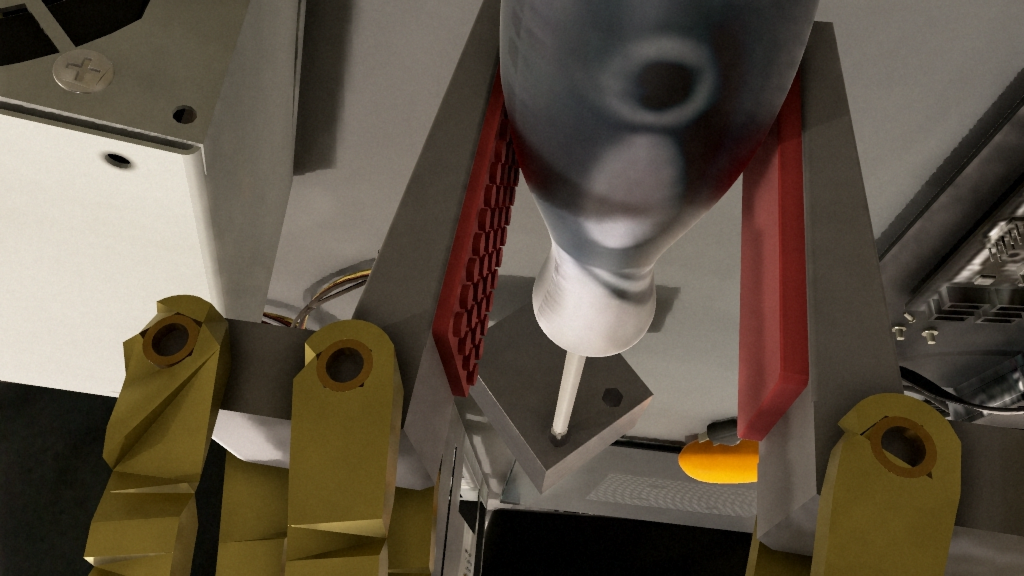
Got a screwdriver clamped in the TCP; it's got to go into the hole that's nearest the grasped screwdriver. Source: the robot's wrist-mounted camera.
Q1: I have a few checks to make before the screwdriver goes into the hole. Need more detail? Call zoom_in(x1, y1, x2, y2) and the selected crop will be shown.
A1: zoom_in(500, 390, 600, 490)
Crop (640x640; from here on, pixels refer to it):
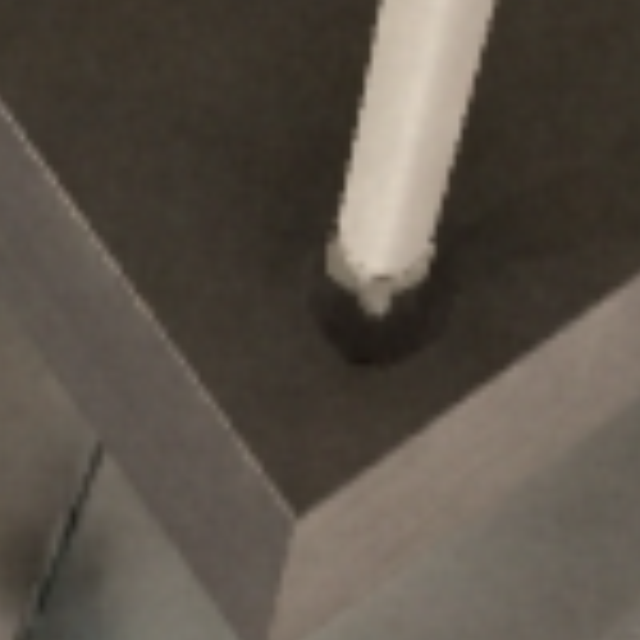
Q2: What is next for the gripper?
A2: It's lined up and straight, so slide it straight in.
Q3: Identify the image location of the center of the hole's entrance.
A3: (378, 288)
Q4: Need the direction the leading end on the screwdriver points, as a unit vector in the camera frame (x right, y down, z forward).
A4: [0.00, 0.44, 0.90]
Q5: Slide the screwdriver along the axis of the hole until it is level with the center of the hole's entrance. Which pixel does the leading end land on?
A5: (370, 290)
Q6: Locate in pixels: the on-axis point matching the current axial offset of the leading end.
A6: (378, 286)
